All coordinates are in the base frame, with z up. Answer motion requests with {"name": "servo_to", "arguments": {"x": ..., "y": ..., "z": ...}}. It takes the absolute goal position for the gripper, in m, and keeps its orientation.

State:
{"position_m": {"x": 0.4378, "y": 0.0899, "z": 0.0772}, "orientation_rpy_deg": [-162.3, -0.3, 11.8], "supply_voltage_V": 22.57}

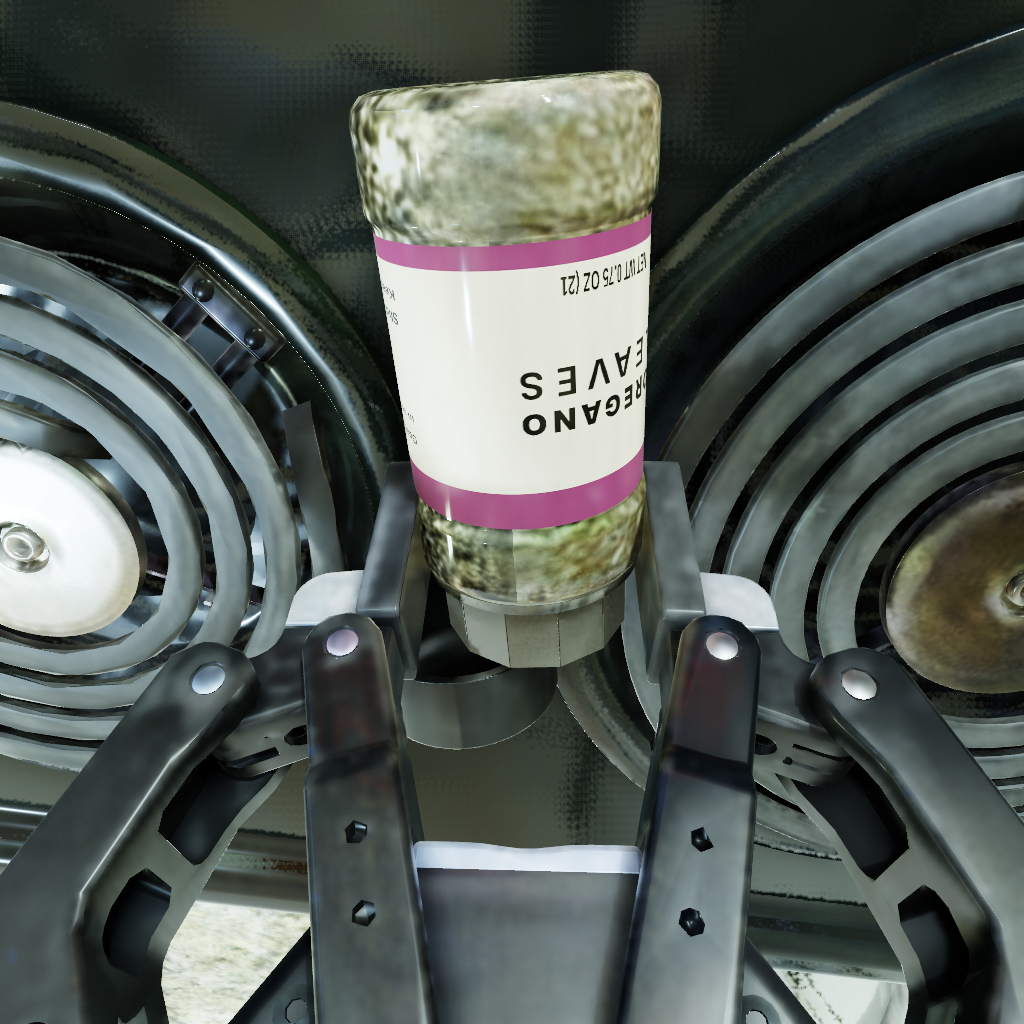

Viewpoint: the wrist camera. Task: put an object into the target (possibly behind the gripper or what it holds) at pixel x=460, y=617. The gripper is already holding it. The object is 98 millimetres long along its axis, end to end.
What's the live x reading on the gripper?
0.4378 m
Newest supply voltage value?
22.57 V
